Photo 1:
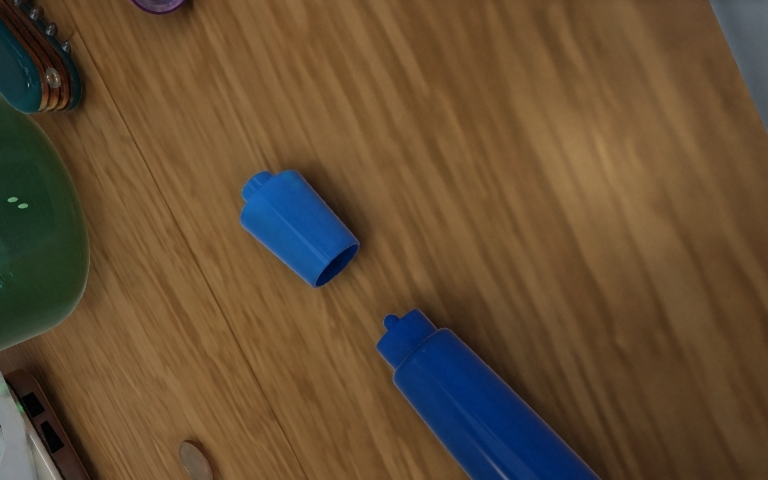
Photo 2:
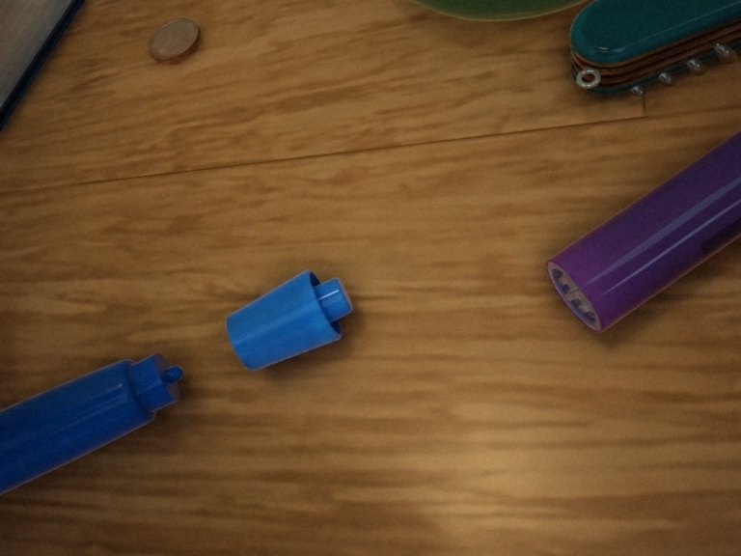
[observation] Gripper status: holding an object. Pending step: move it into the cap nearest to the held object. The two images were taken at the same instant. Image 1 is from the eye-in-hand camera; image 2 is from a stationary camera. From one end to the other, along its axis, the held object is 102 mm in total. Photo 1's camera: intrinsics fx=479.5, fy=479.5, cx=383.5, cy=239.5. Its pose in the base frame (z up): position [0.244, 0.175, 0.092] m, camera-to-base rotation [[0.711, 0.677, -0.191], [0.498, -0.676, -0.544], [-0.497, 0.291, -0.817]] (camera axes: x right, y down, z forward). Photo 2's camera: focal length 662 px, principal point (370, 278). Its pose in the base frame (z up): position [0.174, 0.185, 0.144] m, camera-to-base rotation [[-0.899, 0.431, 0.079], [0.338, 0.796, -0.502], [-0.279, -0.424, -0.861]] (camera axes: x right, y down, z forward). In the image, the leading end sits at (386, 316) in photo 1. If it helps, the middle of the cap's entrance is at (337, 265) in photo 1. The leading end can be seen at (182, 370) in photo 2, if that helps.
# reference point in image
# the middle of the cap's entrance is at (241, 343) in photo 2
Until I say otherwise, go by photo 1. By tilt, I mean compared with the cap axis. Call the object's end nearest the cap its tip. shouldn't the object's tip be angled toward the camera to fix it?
yes

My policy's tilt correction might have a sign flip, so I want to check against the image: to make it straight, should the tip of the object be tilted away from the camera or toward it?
The tip should be tilted toward the camera.

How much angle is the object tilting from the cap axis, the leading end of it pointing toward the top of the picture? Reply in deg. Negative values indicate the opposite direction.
3

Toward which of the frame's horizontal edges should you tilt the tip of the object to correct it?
Toward the bottom edge

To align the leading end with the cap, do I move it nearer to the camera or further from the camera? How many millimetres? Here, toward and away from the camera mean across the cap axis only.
0.0 mm

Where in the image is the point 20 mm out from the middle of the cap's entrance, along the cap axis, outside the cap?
(401, 330)

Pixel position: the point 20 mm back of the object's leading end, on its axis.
(451, 388)

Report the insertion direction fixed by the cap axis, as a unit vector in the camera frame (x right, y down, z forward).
[-0.71, -0.68, 0.19]

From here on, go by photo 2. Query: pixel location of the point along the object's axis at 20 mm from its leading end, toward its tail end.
(103, 405)

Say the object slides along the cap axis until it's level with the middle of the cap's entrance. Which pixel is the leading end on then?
(240, 342)

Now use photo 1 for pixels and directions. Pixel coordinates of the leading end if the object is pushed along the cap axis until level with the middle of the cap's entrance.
(336, 266)
